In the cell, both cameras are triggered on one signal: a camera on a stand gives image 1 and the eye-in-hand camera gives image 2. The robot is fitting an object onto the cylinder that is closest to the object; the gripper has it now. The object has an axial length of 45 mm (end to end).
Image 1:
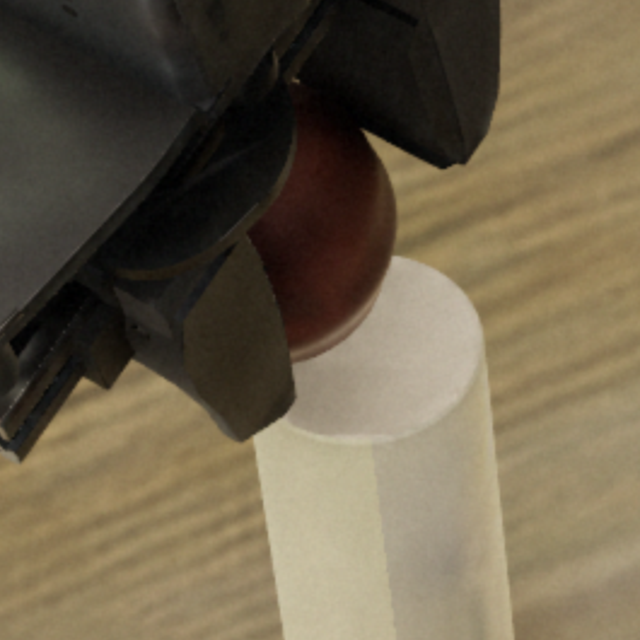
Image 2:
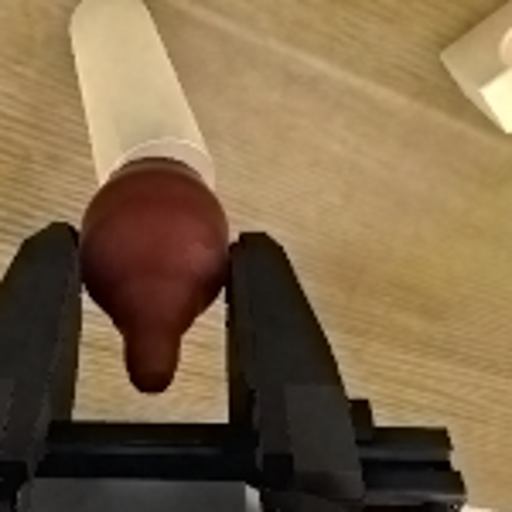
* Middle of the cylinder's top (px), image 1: [362, 343]
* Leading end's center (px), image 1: [282, 272]
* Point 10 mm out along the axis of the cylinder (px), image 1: [355, 290]
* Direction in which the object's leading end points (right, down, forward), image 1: [0.22, 0.49, 0.84]
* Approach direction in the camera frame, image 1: [0.09, 0.64, 0.76]
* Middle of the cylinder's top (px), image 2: [160, 189]
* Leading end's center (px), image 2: [155, 200]
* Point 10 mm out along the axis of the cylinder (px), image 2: [169, 217]
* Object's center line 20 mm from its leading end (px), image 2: [153, 268]
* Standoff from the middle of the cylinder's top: 12 mm
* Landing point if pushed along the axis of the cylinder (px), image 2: [145, 166]
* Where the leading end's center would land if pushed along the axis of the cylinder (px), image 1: [291, 337]

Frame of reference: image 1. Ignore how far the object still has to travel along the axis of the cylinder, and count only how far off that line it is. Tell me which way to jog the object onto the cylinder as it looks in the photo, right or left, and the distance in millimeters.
Right, 8 millimeters

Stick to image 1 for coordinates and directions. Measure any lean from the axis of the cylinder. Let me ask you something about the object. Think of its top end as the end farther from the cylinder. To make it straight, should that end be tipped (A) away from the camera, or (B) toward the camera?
A

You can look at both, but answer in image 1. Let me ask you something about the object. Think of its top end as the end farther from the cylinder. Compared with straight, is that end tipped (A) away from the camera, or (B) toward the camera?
B

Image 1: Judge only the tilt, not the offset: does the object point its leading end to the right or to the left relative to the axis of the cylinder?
Right

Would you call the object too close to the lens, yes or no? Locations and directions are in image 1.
No

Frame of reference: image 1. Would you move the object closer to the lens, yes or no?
Yes
